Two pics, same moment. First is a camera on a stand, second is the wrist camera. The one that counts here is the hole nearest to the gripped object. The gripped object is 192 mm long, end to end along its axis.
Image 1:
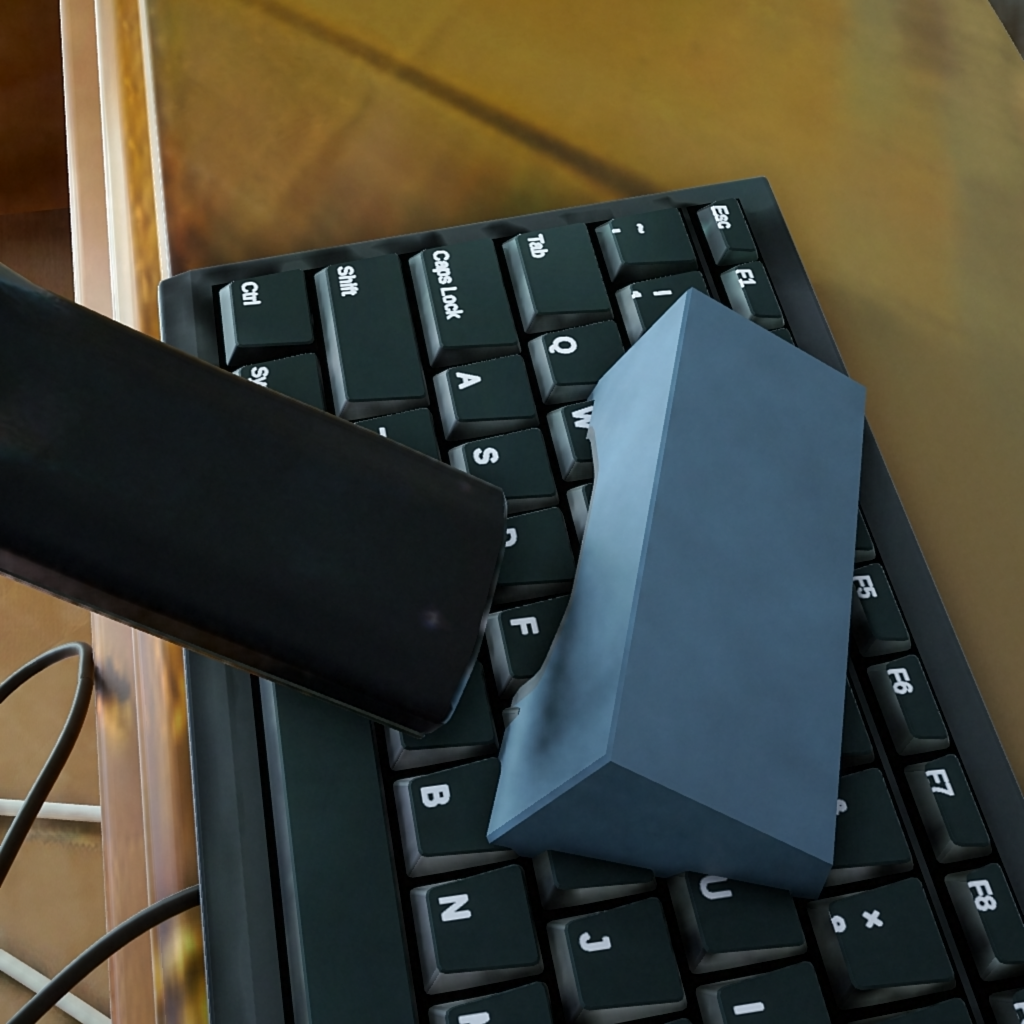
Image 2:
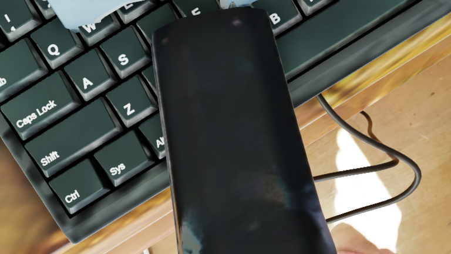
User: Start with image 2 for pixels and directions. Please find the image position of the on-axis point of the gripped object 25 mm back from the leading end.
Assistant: (214, 69)
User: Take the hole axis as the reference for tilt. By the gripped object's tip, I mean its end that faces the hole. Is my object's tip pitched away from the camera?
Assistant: No.
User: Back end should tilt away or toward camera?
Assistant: toward
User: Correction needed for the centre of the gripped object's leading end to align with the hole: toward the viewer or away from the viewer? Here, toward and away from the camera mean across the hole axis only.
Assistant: Away
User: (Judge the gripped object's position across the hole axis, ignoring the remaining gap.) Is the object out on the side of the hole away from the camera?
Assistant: No
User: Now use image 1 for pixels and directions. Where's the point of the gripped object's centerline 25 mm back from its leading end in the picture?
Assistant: (347, 541)
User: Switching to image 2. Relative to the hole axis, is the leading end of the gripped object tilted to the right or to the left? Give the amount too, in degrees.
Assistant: 1° left
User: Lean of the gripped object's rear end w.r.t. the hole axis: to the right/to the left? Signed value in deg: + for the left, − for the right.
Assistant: -1
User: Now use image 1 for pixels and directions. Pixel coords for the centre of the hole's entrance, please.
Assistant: (558, 547)
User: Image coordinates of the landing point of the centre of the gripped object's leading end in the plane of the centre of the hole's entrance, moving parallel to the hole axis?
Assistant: (549, 634)
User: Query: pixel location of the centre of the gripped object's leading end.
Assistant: (484, 602)
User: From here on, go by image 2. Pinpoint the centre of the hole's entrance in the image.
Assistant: (157, 13)
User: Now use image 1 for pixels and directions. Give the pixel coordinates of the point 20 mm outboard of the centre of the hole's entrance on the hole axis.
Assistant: (461, 498)
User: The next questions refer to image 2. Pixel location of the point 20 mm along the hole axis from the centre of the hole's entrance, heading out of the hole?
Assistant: (160, 49)
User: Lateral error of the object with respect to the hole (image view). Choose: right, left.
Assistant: Right
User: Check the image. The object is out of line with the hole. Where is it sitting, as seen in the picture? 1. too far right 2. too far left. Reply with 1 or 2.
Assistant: 1
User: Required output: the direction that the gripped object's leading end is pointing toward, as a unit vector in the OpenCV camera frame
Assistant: [-0.16, -0.89, 0.44]
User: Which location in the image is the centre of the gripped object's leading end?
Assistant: (206, 19)
